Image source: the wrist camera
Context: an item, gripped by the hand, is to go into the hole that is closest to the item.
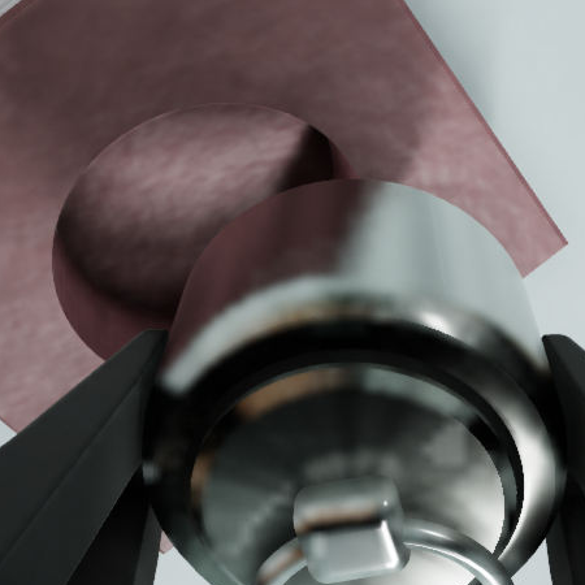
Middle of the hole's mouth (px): [218, 253]
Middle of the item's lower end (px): [354, 335]
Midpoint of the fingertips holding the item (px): [353, 371]
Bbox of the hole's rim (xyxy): [51, 102, 370, 388]
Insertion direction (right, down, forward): [-0.26, -0.34, 0.90]
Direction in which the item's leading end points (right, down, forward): [0.03, -0.36, 0.93]
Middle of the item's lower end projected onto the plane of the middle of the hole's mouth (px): [314, 257]
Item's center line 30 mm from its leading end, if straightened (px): [441, 505]

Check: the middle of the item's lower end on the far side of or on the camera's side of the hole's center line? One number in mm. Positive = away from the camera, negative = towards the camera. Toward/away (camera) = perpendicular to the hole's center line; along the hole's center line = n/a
7

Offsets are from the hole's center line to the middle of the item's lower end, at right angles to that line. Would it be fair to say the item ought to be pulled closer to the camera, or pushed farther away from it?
pulled

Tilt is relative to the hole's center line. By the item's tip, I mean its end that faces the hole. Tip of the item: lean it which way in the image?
Left

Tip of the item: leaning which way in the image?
Right
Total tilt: 16.8°
